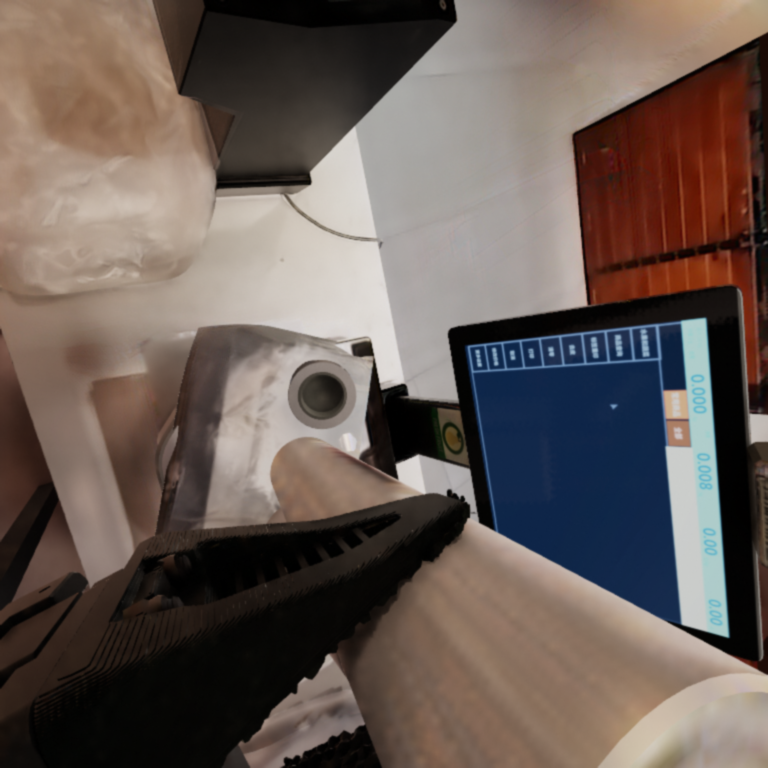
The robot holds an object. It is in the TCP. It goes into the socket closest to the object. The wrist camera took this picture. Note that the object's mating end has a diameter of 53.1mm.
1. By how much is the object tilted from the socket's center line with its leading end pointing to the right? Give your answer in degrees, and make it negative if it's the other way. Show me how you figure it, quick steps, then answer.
Leading end at (305, 470)
50 mm back along its center line: (317, 483)
If it were straight, that would be at (302, 495)
The difference has a component of 14.7 px to the right
At about 1.54 px/mm, that's 14.7 / 1.54 = 9.5 mm
Its tail end leans asin(9.5 / 50) = 11° that way, so its leading end points to the left
=> -11

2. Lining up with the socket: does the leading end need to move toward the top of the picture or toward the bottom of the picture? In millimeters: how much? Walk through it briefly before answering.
Leading end at (305, 470), socket at (322, 396)
Gap along the axis ≈ 228.9 mm
Pushed straight in, it lands at (312, 413)
Its miss has a component of 16.9 px toward the bottom of the picture
Scale that way ≈ 0.76 px/mm
Offset = 16.9 / 0.76 = 22.2 mm
=> Up, 22.2 mm

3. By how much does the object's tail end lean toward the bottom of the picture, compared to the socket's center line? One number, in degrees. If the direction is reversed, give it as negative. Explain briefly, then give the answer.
Leading end at (305, 470)
50 mm back along its center line: (317, 483)
If it were straight, that would be at (302, 495)
The difference has a component of 10.5 px toward the top of the picture
At about 1.46 px/mm, that's 10.5 / 1.46 = 7.2 mm
Its tail end leans asin(7.2 / 50) = 8° that way, so its leading end points toward the bottom of the picture
=> -8

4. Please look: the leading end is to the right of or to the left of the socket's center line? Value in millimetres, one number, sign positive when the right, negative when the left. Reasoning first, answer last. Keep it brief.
Leading end at (305, 470), socket at (322, 396)
Gap along the axis ≈ 228.9 mm
Pushed straight in, it lands at (312, 413)
Its miss has a component of 10.7 px to the left
Scale that way ≈ 0.78 px/mm
Offset = 10.7 / 0.78 = 13.7 mm
=> -13.7
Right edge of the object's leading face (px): (339, 468)
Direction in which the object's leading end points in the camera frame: [-0.33, 0.02, 0.94]
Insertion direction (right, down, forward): [-0.14, -0.13, 0.98]
